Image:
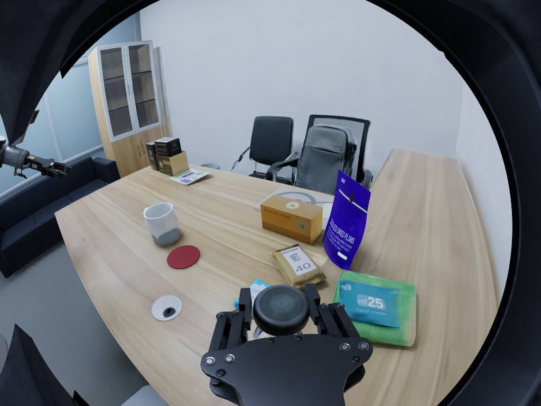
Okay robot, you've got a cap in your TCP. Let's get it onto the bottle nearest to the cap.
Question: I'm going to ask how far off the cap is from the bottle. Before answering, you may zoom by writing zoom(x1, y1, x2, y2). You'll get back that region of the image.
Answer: zoom(240, 270, 340, 370)
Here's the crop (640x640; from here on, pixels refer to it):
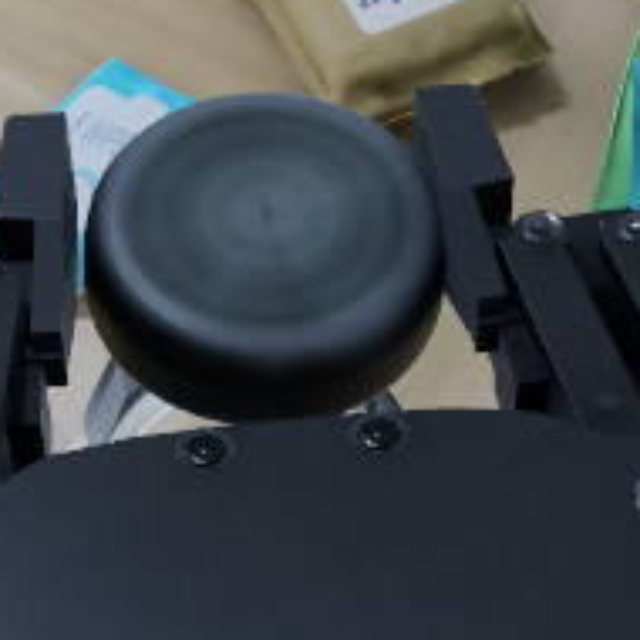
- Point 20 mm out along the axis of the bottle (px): (222, 335)
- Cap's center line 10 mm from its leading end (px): (267, 228)
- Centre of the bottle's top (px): (231, 421)
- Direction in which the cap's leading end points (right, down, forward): [-0.01, 0.88, 0.48]
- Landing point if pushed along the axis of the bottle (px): (268, 347)

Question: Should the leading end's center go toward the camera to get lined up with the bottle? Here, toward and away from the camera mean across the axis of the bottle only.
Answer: Yes

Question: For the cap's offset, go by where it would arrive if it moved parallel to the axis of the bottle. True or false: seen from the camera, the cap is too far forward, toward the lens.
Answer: False

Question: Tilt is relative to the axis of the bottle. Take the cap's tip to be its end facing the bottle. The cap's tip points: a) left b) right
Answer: a
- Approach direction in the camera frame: [0.07, 0.87, 0.49]
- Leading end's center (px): (264, 278)

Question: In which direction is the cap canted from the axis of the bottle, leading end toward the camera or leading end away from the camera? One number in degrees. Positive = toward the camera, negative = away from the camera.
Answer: 0

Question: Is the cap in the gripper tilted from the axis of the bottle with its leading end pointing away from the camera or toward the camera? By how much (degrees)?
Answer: 0°
